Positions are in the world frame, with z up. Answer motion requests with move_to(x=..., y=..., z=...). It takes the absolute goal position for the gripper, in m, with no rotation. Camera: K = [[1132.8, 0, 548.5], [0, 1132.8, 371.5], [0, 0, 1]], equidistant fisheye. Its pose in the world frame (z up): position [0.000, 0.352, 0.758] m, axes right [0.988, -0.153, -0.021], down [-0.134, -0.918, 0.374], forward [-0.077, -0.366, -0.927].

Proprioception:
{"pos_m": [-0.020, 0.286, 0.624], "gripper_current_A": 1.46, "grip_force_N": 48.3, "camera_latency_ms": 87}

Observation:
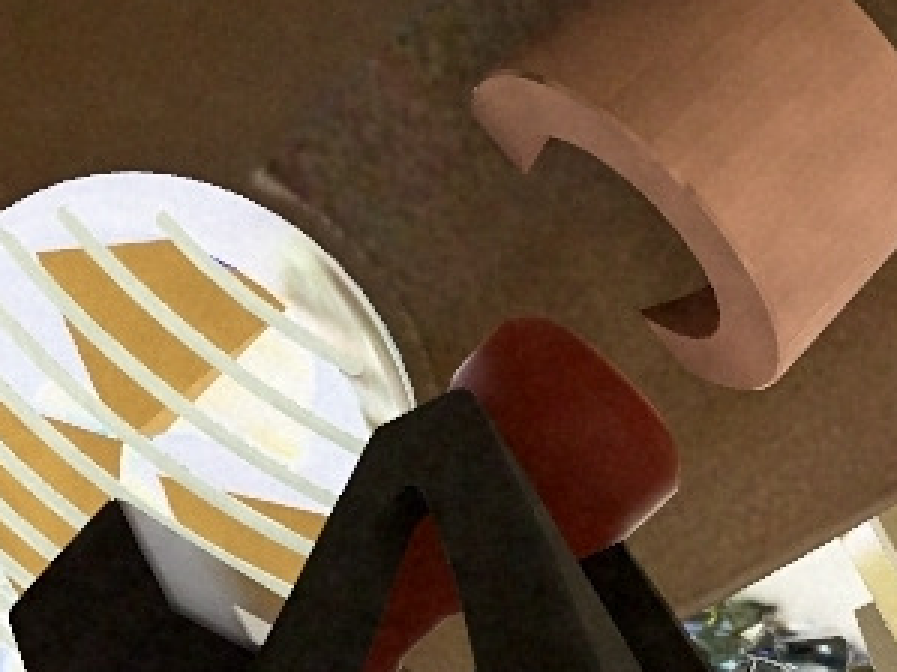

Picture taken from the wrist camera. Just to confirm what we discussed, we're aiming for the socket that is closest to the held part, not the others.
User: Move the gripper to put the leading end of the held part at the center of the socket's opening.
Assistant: move_to(x=-0.017, y=0.304, z=0.621)
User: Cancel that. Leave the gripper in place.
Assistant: move_to(x=-0.020, y=0.286, z=0.624)
